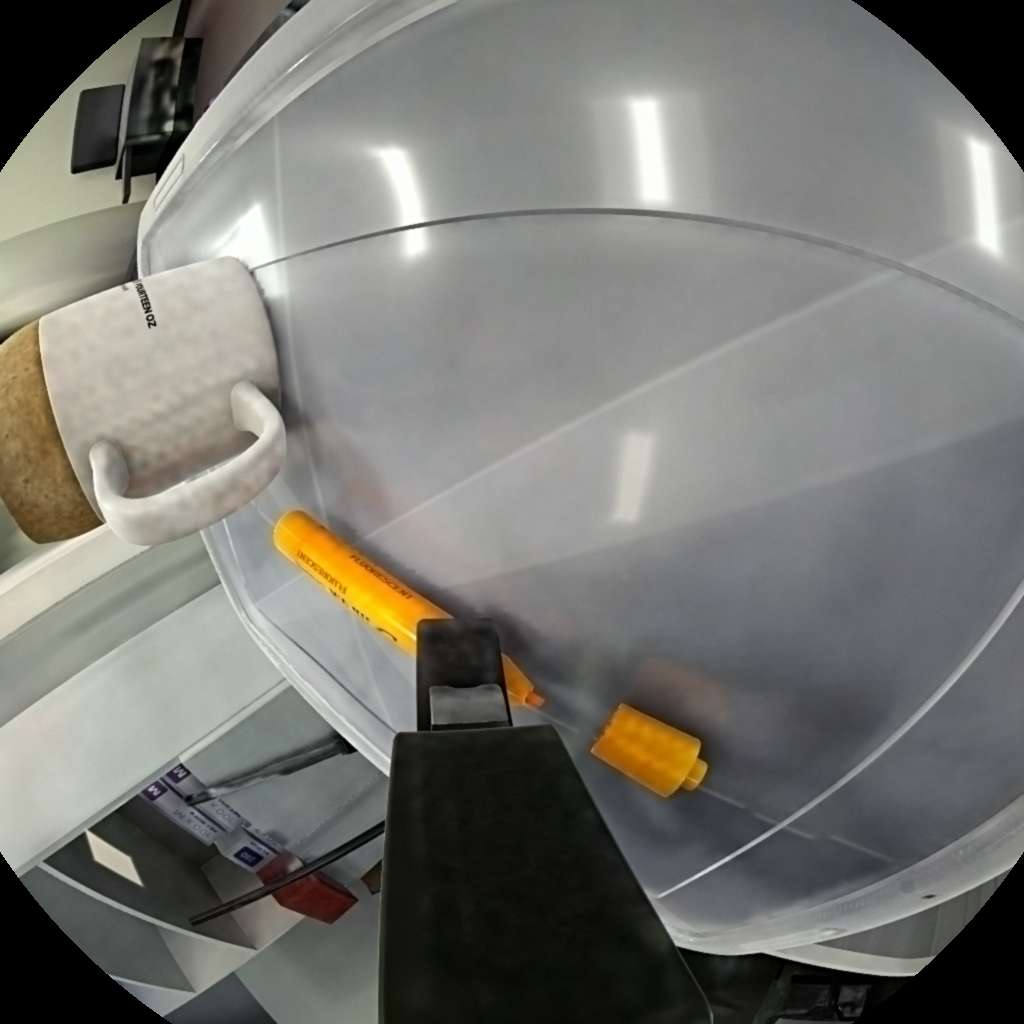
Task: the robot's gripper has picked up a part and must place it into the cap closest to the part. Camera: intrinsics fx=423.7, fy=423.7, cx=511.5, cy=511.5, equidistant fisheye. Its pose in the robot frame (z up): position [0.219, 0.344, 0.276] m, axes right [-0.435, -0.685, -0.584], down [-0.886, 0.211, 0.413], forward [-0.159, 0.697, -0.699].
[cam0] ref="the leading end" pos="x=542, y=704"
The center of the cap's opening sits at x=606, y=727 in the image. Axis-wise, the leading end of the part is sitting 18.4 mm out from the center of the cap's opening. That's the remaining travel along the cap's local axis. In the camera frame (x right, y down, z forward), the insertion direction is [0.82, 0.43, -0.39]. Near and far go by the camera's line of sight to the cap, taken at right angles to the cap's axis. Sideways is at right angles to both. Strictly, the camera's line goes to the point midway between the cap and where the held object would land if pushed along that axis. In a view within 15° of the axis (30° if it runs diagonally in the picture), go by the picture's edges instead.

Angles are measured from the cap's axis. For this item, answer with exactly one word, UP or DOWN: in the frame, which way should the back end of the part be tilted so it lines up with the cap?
UP
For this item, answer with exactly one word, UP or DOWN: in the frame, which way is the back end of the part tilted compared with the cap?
DOWN
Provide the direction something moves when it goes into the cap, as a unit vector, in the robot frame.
[-0.67, -0.74, -0.03]
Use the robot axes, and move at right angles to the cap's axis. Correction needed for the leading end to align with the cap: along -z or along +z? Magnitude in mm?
3.2 mm -z
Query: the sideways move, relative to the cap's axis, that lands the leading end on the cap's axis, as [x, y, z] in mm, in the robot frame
[1.4, -1.1, -3.2]
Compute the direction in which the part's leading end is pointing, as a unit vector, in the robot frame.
[-0.65, -0.76, -0.05]
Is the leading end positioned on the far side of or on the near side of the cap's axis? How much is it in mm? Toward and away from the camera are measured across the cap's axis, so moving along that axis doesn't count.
Can't tell exactly from this view: probably between 17.0 mm to the near side and 6.0 mm to the far side. A closer look or another angle would help.
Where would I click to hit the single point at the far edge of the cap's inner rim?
x=605, y=727
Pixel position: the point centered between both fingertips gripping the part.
x=456, y=652
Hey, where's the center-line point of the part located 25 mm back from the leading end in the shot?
x=469, y=660
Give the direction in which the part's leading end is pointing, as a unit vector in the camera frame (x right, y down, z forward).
[0.83, 0.40, -0.39]
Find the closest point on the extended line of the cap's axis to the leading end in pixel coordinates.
x=549, y=694
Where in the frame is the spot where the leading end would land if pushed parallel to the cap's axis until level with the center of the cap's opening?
x=599, y=738
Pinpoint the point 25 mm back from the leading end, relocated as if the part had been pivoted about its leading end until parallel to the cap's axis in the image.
x=470, y=657
